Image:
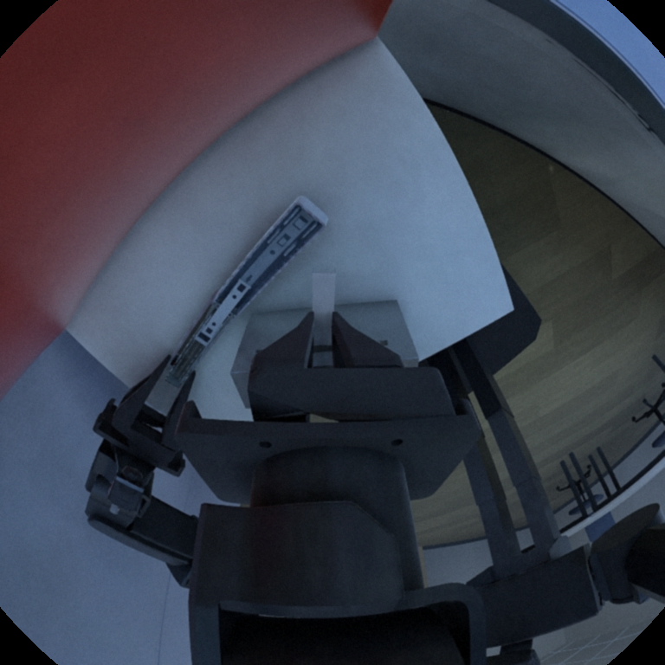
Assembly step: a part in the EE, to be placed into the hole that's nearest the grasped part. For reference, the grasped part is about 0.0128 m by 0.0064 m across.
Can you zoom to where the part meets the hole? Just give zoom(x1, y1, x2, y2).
zoom(270, 260, 380, 370)
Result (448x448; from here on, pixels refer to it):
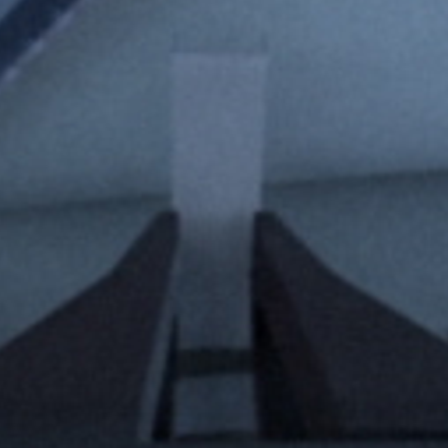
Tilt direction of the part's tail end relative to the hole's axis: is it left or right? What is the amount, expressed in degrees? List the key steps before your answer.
Leading end at (213, 335)
50 mm back along its center line: (219, 50)
If it were straight, that would be at (173, 51)
The difference has a component of 46.1 px right
At about 7.23 px/mm, that's 46.1 / 7.23 = 6.4 mm
Its tail end leans asin(6.4 / 50) = 7° that way, so its leading end points left
Answer: 7° right
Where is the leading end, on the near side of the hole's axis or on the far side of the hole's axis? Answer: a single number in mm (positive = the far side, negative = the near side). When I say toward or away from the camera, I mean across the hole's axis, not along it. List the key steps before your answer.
Leading end at (213, 335), hole at (216, 360)
Gap along the axis ≈ 3.9 mm
Pushed straight in, it lands at (216, 353)
Its miss has a component of 7.1 px to the far side
Scale that way ≈ 3.86 px/mm
Offset = 7.1 / 3.86 = 1.8 mm
Answer: +1.8
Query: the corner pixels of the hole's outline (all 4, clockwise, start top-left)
(175, 349), (259, 342), (260, 372), (173, 379)
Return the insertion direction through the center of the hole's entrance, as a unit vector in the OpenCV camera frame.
[0.09, 0.80, 0.59]
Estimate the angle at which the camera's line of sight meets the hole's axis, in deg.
51
